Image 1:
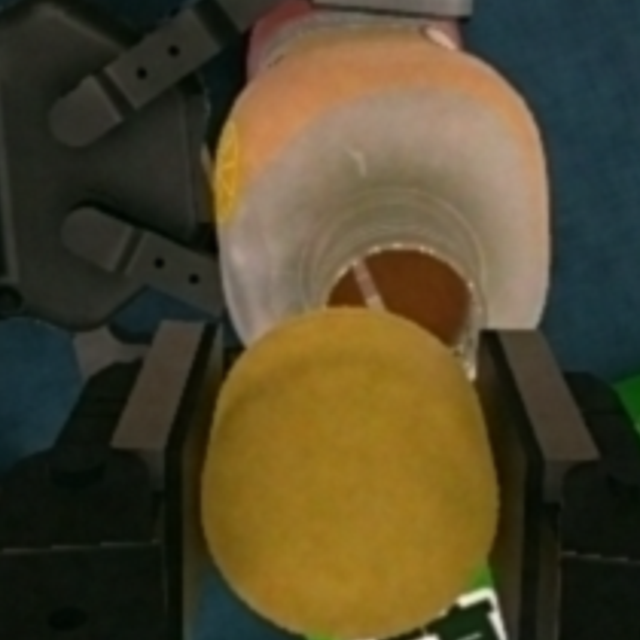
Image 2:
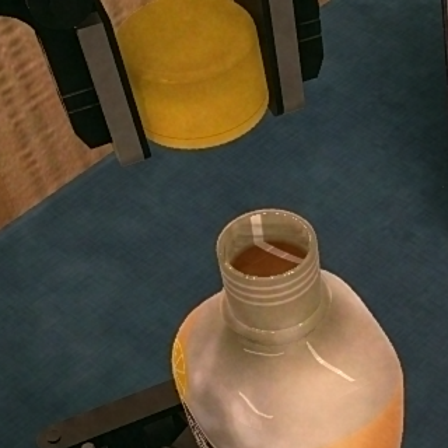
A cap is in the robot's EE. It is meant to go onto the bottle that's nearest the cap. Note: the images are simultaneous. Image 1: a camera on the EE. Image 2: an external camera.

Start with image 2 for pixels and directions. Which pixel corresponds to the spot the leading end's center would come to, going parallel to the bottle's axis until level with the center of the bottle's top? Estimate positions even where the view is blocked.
(227, 246)
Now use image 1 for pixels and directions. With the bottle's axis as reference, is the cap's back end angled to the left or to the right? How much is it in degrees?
Left, 1°
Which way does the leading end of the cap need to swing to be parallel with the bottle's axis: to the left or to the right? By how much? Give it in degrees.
Left, 1°
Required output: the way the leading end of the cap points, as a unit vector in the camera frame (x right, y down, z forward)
[0.04, -0.18, 0.98]
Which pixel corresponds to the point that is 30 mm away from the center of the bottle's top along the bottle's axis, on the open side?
(417, 407)
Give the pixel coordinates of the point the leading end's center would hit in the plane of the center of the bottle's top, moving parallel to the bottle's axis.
(338, 299)
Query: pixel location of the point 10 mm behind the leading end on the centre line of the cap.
(348, 473)
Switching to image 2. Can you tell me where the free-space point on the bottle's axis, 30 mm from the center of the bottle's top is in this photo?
(253, 155)
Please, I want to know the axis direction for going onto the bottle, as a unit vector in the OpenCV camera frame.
[-0.01, 0.58, 0.81]
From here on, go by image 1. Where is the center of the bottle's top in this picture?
(400, 323)
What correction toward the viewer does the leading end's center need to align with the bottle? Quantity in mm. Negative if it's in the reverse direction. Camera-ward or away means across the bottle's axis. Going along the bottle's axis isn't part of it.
-4.9
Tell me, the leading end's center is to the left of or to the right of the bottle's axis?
Left
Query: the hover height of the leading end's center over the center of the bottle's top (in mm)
45.6 mm
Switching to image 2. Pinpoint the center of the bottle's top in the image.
(266, 244)
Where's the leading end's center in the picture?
(200, 104)
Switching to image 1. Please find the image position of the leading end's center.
(347, 434)
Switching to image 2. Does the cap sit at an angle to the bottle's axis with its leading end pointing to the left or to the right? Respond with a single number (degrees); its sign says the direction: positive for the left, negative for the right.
-2
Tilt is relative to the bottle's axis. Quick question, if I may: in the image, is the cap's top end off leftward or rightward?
It is off 2° leftward.
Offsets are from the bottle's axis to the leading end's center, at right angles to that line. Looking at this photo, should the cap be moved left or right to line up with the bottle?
It should be moved right.
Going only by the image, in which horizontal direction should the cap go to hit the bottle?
Rightward
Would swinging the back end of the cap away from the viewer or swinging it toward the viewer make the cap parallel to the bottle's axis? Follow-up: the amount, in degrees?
Toward, 1°
